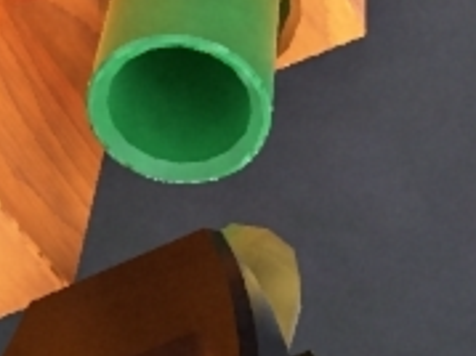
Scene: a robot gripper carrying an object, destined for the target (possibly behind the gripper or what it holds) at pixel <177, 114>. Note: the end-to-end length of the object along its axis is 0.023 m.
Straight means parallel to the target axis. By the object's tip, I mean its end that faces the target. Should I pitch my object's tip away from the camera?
Yes.
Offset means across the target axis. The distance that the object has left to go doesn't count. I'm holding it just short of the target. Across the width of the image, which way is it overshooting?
To the right.
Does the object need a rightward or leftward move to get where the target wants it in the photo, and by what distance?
Leftward, 8.8 mm
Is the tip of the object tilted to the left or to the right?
The tip is tilted to the right.
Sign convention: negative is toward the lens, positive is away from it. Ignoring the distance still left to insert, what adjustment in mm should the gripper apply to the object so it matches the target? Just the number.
-8.6
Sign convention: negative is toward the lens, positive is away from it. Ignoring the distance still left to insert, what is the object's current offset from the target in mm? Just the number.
8.6
